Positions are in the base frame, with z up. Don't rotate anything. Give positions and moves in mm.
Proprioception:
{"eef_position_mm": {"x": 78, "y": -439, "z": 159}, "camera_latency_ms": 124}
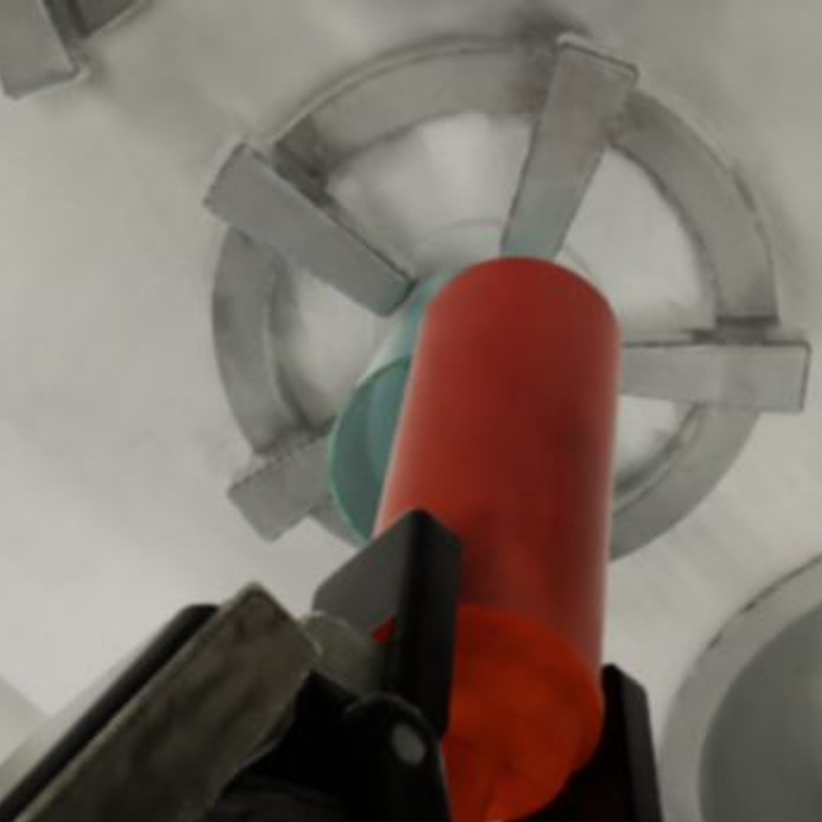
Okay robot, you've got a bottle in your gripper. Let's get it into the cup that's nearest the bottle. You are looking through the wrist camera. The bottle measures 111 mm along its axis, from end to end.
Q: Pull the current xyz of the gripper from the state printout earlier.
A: {"x": 78, "y": -439, "z": 159}
